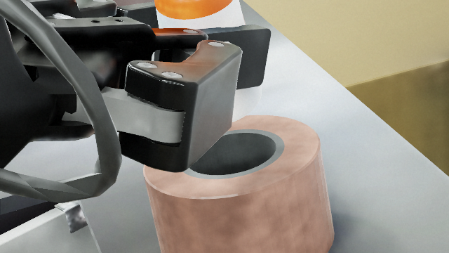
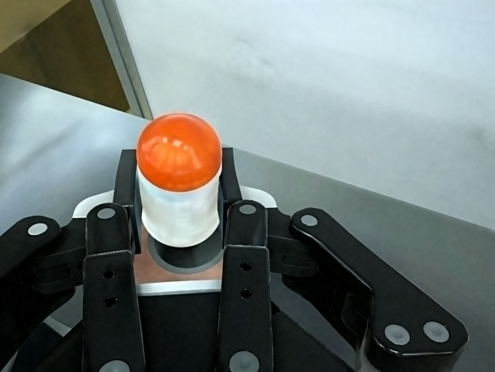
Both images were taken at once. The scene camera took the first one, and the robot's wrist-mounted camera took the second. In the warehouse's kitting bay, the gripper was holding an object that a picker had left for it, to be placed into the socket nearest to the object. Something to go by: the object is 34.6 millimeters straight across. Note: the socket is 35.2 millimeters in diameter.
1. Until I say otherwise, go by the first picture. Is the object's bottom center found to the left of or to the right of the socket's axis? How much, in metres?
0.0014 m left

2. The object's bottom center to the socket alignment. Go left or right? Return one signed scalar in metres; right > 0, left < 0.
0.0014

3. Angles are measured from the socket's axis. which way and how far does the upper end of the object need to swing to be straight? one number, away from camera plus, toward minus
+13°

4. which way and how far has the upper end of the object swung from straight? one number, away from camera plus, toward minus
-13°
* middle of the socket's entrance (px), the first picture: (231, 153)
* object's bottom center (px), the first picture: (217, 100)
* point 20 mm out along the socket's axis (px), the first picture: (222, 106)
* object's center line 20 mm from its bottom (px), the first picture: (208, 57)
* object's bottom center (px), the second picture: (182, 211)
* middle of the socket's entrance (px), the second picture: (190, 234)
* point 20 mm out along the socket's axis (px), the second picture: (183, 211)
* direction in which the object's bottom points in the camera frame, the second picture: [-0.11, 0.48, 0.87]
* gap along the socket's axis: 0.0232 m
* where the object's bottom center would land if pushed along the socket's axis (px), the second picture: (190, 238)
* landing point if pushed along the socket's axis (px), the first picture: (227, 155)

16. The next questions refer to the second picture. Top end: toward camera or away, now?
toward

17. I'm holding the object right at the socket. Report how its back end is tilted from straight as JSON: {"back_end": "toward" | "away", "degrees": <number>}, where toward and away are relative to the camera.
{"back_end": "toward", "degrees": 11}
